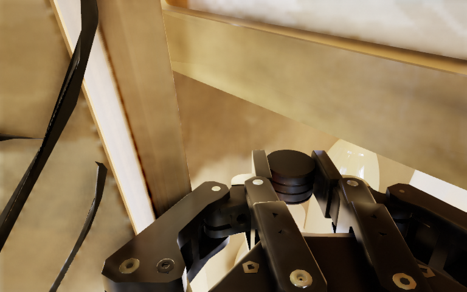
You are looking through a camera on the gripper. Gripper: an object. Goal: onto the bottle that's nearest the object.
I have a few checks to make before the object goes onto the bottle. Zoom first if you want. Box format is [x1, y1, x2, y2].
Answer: [220, 140, 340, 260]
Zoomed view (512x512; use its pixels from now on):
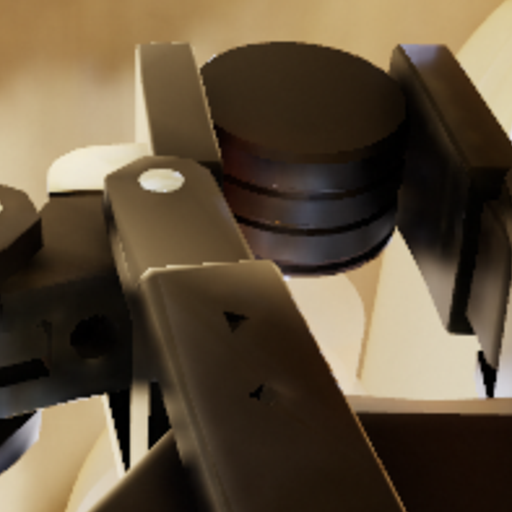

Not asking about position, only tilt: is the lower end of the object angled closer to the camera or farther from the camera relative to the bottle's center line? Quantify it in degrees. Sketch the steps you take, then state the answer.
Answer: If it were straight, the object would be seen about 45° from end-on
It's seen about 54° from end-on
Its tail end leans 54 - 45 = 9° farther from the camera, so its lower end points closer to the camera
So: closer, 9 degrees

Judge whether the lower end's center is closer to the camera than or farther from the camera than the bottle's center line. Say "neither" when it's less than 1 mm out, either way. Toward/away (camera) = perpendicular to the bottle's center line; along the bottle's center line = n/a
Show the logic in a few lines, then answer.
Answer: Lower end at [286, 208], bottle at [275, 308]
Gap along the axis ≈ 15.1 mm
Pushed straight on, it lands at [277, 282]
Its miss has a component of 26.5 px farther from the camera
Scale that way ≈ 5.26 px/mm
Offset = 26.5 / 5.26 = 5.0 mm
So: farther
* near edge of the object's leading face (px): [278, 277]
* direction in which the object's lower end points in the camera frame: [0.00, 0.88, 0.48]
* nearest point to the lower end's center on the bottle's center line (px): [283, 234]
